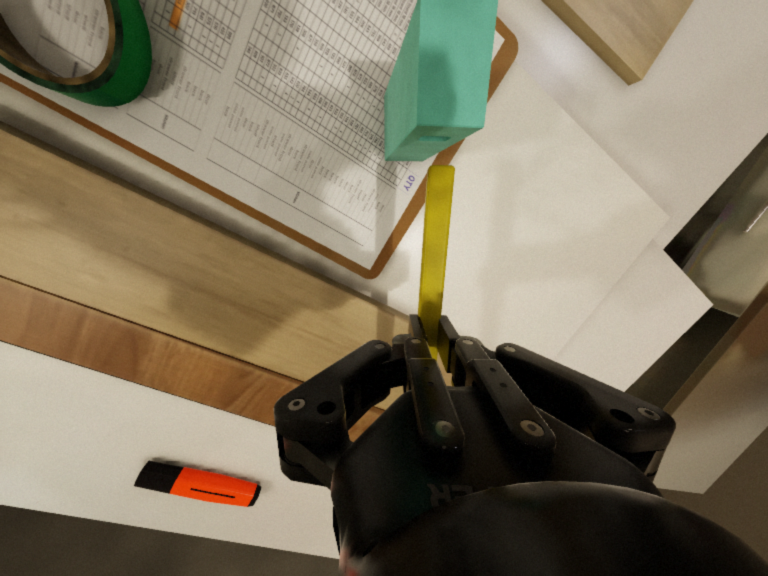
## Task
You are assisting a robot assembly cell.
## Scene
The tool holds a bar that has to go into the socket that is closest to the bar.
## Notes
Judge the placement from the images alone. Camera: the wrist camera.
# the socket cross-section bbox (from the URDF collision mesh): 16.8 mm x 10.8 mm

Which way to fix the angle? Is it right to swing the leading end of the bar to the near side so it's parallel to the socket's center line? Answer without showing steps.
Yes
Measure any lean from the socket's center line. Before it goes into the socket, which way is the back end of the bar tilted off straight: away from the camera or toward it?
The back end is tilted 3.8° toward the camera.
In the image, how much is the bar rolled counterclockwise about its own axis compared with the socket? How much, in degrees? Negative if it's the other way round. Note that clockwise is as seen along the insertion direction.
10.2
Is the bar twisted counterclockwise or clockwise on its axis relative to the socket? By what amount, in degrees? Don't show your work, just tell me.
Counterclockwise, 10.2°
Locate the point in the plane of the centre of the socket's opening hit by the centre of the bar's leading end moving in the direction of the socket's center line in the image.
(442,139)
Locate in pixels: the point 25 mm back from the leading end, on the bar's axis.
(437,211)
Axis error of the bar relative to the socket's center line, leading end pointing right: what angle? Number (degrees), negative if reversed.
1.0
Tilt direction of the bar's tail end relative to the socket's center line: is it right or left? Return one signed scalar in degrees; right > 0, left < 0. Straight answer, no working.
-1.0
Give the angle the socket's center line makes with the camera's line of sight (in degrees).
77.9°
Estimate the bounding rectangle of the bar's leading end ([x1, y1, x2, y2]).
[428, 164, 454, 167]
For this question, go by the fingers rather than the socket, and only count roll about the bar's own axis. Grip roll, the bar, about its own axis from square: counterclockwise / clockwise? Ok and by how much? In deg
Counterclockwise, 0.9°
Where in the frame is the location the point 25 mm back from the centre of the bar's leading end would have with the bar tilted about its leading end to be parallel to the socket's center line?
(438,211)
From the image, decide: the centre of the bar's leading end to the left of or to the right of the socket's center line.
Right
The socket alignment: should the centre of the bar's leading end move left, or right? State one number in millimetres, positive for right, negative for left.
-4.7
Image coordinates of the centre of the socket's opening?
(434,138)
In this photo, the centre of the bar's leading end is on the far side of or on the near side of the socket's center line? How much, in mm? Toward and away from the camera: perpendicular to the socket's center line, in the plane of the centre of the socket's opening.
Unclear from this view: somewhere between 6.0 mm to the near side and 4.0 mm to the far side. I'd look again from closer, or from another side.
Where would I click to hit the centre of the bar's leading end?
(441,165)
